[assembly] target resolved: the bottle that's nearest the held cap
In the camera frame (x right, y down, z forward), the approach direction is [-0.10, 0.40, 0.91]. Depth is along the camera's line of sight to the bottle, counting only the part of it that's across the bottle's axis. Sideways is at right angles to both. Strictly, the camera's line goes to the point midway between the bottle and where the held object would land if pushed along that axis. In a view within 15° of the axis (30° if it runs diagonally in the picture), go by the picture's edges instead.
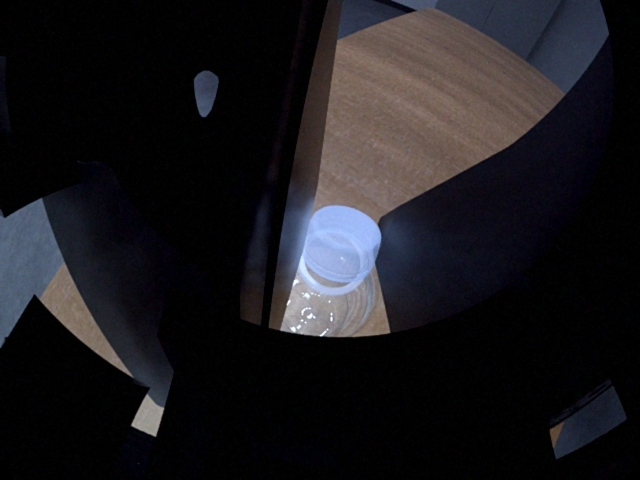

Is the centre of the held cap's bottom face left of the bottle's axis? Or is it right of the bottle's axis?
right
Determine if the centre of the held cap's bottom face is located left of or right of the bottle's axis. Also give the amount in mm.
0.7 mm right
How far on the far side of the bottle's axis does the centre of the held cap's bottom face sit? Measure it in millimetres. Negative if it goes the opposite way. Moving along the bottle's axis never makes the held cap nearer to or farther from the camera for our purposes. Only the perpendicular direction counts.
-0.3
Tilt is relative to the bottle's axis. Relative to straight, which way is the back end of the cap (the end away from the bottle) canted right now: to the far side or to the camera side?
Far side
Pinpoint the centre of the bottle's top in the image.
(333, 259)
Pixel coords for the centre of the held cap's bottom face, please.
(337, 253)
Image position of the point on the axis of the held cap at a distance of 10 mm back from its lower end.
(344, 233)
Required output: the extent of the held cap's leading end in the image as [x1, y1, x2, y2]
[301, 229, 372, 282]
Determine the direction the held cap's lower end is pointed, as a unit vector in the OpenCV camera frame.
[-0.21, 0.74, 0.64]
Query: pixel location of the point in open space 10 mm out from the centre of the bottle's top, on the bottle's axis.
(337, 250)
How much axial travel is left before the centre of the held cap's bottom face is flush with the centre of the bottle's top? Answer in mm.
7.9 mm
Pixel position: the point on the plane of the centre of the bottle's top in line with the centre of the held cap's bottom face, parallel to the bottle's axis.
(334, 260)
